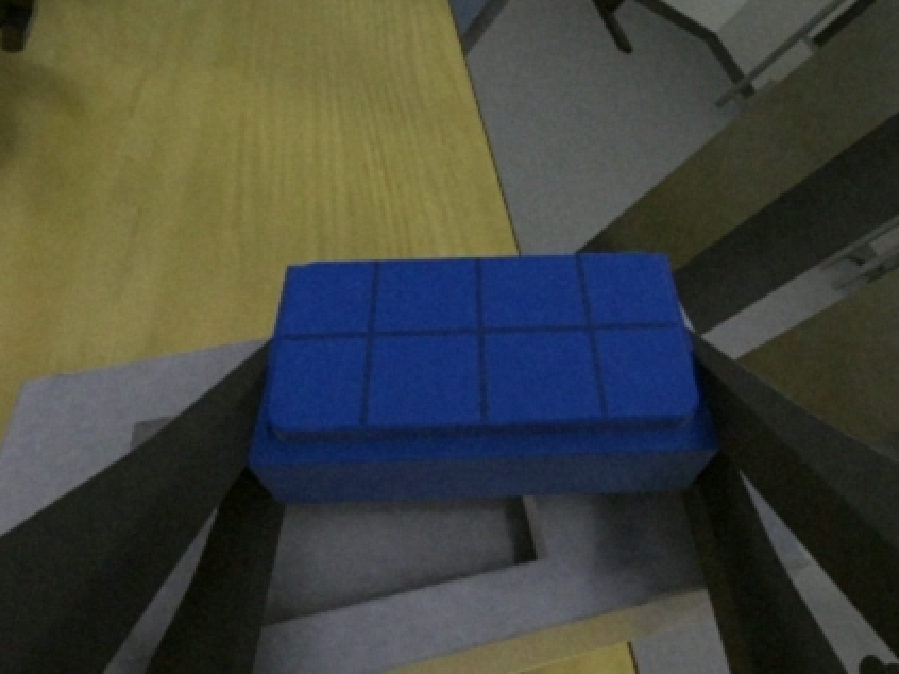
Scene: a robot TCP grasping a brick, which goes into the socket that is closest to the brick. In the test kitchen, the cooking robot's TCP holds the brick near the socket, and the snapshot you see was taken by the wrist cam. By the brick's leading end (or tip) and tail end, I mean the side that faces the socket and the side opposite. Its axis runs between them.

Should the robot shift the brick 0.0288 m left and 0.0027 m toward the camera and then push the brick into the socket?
No. Swing the brick's tail end 3.7 deg away from the camera, pivoting on its leading end. Twist it 9.8 deg counterclockwise, as seen from its tail end. Then make that move, and guide it straight in.
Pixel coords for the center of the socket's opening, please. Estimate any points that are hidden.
(325, 485)
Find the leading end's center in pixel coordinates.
(480, 397)
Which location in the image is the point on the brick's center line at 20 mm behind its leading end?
(480, 343)
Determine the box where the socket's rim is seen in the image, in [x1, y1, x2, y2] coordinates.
[86, 352, 548, 670]
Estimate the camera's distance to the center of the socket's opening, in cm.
12.4 cm
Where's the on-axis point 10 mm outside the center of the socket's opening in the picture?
(314, 461)
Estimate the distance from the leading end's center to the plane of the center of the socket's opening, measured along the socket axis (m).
0.0095 m
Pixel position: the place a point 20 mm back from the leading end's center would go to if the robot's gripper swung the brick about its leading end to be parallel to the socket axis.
(479, 336)
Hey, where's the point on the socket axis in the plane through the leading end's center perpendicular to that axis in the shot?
(315, 463)
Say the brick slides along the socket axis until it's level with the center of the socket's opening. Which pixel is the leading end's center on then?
(480, 421)
